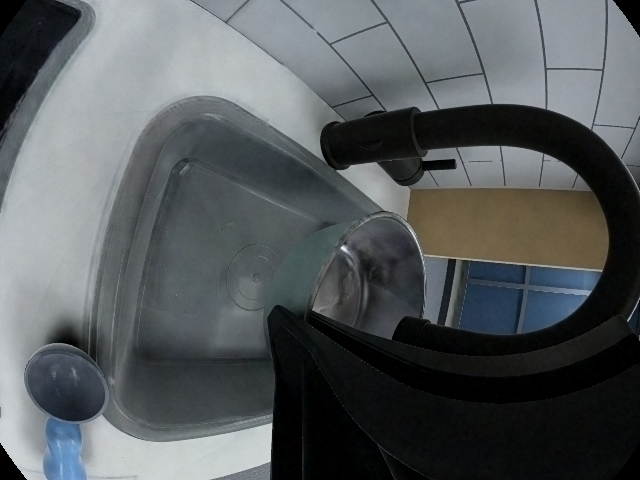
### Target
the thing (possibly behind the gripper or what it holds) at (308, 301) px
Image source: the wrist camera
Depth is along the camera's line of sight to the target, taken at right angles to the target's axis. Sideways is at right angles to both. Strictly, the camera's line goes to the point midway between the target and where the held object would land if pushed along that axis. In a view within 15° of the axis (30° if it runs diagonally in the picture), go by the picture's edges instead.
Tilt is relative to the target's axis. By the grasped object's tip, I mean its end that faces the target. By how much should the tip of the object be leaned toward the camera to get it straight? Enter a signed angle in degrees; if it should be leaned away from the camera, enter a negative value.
4°
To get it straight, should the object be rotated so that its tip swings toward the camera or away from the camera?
Toward the camera
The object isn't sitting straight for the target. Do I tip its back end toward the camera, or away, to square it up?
Away
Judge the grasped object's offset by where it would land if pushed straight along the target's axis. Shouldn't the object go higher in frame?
Yes
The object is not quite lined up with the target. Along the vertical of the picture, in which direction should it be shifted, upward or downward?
Upward
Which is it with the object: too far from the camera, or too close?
Too far from the camera, 6.9 mm.
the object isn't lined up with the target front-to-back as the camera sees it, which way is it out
back, away from the camera
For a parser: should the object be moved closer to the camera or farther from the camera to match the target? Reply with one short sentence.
It should be moved closer to the camera.
